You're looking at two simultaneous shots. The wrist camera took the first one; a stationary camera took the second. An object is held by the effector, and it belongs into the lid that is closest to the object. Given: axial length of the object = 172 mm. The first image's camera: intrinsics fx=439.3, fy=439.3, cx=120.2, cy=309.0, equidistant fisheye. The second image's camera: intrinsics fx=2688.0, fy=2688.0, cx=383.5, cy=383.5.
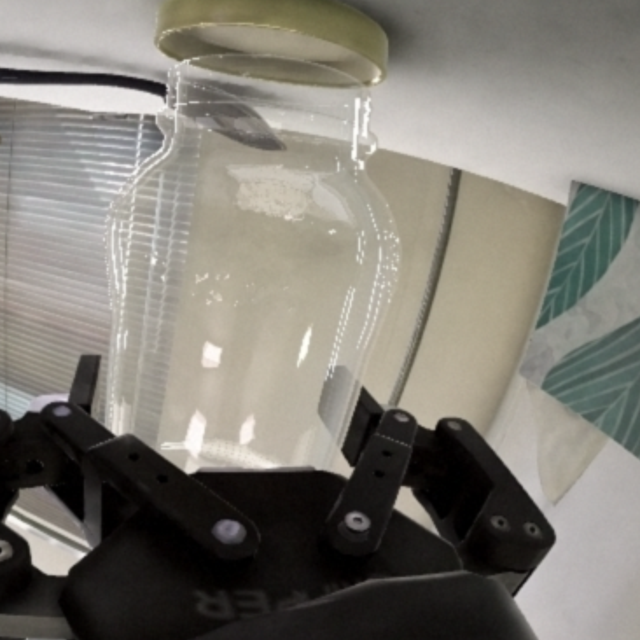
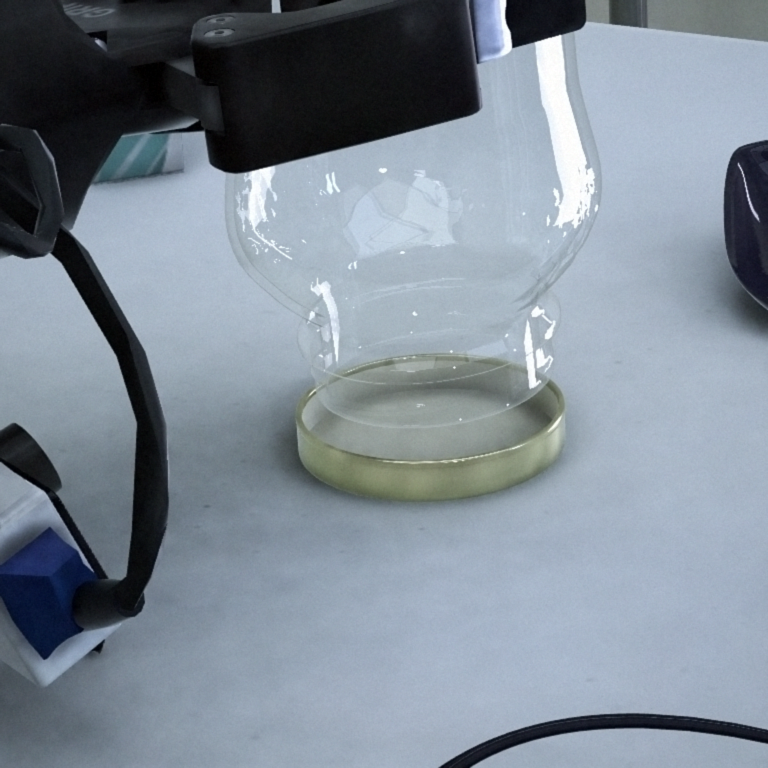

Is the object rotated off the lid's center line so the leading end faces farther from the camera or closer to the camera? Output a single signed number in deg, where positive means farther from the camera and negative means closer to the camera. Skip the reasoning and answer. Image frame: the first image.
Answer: 3
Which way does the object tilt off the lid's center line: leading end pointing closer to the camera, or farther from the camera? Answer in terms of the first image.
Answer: Farther
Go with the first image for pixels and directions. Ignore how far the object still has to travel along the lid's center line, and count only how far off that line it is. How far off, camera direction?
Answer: 3.1 mm too far from the camera.
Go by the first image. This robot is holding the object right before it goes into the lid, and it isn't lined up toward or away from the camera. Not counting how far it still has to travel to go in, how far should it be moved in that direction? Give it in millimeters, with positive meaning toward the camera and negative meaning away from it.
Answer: +3.1 mm
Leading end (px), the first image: [270, 82]
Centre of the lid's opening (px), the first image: [270, 60]
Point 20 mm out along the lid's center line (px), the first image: [263, 127]
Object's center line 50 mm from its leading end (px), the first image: [254, 250]
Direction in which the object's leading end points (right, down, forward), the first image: [0.07, -0.95, -0.30]
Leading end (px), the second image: [435, 378]
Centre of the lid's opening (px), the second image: [429, 405]
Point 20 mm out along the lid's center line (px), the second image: [426, 329]
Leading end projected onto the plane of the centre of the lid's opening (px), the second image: [436, 400]
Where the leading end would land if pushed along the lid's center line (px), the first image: [271, 63]
